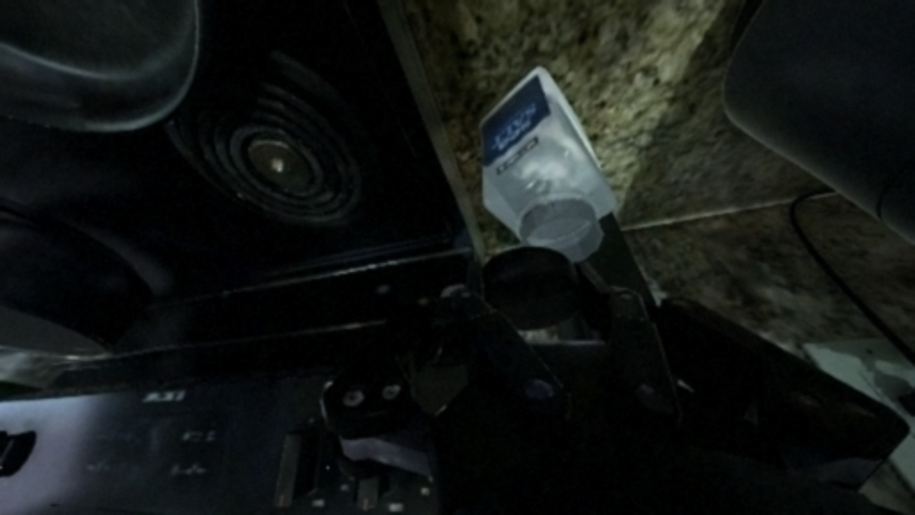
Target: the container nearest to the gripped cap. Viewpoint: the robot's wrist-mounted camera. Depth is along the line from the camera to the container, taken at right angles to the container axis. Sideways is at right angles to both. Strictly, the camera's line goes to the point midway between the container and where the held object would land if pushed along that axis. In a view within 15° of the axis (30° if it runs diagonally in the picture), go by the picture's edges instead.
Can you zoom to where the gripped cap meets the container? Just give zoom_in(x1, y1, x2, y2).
zoom_in(390, 90, 640, 340)
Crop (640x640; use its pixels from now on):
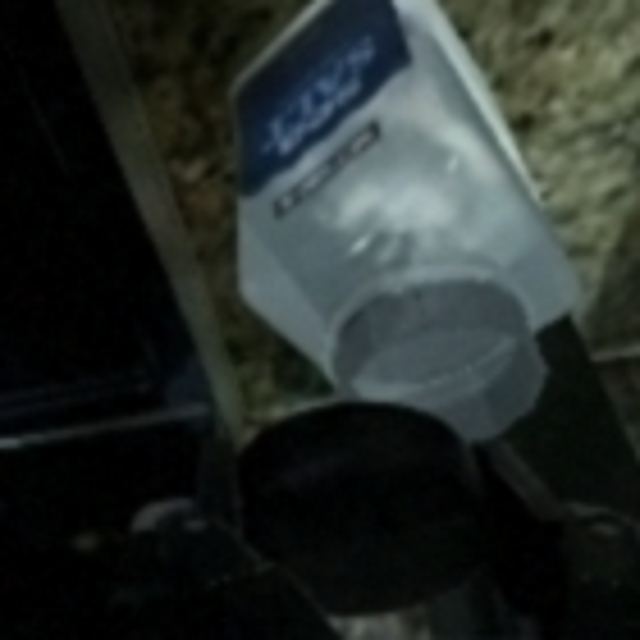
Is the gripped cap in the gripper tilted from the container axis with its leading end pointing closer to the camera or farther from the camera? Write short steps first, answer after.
If it were straight, the gripped cap would be seen about 56° from end-on
It's seen about 52° from end-on
Its back end leans 56 - 52 = 4° closer to the camera, so its leading end points farther from the camera
So: Farther
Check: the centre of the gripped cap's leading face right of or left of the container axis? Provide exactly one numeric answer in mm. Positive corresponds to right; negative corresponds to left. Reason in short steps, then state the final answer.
Leading end at (348, 485), container at (440, 395)
Gap along the axis ≈ 27.5 mm
Pushed straight on, it lands at (334, 394)
Its miss has a component of 103.6 px left
Scale that way ≈ 4.15 px/mm
Offset = 103.6 / 4.15 = 25.0 mm
So: -25.0
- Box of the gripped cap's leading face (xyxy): [228, 400, 473, 551]
